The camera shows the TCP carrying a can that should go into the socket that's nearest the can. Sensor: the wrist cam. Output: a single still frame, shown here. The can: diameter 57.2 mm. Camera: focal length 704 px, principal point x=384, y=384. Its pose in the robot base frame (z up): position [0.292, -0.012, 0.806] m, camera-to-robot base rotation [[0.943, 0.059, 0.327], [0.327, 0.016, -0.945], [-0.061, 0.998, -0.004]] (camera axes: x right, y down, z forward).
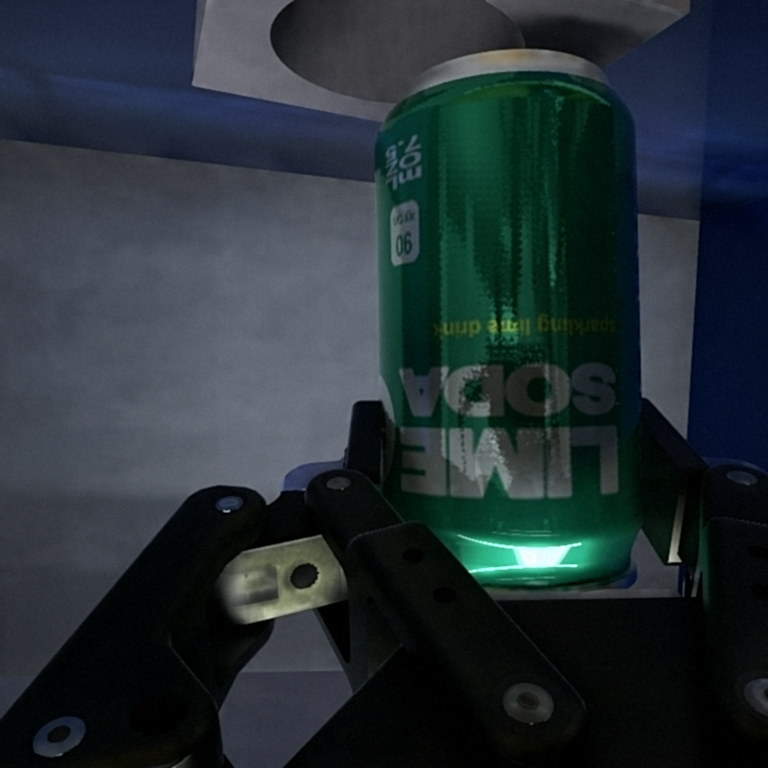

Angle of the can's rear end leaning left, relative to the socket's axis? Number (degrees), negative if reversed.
-5
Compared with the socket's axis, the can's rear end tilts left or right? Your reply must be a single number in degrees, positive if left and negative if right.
-5
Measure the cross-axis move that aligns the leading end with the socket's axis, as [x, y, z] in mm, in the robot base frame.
[-20.4, -14.2, 0.0]
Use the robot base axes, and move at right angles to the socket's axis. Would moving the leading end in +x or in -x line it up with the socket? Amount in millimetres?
20.4 mm -x
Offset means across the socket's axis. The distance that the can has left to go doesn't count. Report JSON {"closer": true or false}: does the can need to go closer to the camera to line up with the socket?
{"closer": false}
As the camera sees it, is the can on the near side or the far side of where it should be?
the near side
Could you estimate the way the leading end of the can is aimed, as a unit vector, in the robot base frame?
[-0.07, -0.03, -1.00]
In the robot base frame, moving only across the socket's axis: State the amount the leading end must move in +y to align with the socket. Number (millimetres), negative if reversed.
-14.2
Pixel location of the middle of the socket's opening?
x=397, y=52
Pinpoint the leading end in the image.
x=500, y=98
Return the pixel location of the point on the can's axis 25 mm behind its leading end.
x=502, y=208
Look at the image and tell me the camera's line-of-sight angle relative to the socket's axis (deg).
65
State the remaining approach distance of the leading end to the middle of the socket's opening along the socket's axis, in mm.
12.0 mm
